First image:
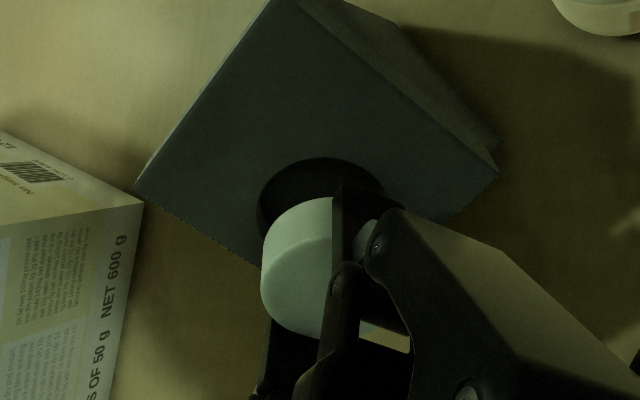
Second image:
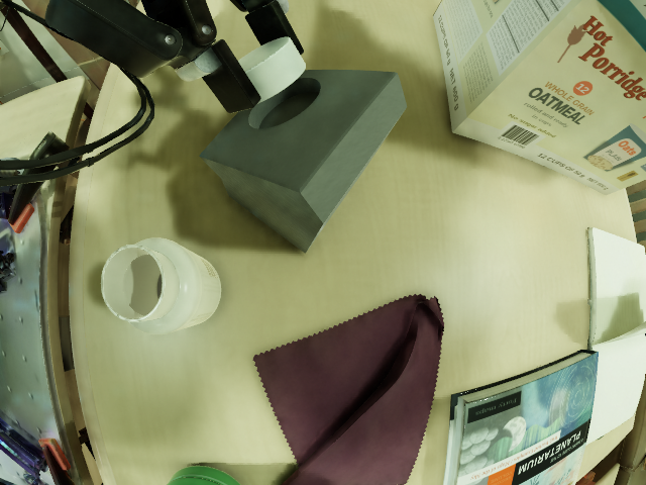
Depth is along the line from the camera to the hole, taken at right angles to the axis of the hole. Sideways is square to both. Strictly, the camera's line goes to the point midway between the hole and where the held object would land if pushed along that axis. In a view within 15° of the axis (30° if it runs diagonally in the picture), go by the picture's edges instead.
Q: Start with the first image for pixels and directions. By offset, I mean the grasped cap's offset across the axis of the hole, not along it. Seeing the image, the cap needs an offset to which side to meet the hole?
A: The left

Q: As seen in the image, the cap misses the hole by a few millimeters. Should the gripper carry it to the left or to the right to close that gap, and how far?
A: To the left, 2.8 mm

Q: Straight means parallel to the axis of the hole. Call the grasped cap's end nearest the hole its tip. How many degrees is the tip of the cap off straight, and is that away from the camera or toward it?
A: 5°, toward the camera

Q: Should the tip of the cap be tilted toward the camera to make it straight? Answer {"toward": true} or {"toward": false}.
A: {"toward": false}

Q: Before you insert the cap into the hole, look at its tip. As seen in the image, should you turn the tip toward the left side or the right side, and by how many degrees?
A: The right side, 2 degrees

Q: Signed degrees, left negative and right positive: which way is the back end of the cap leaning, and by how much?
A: +2°

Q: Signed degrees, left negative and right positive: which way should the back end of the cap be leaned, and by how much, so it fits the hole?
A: -2°

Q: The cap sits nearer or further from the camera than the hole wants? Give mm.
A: Further, 6.2 mm.

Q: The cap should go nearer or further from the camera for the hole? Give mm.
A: Nearer, 6.2 mm.

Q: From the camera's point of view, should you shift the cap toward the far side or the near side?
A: The near side
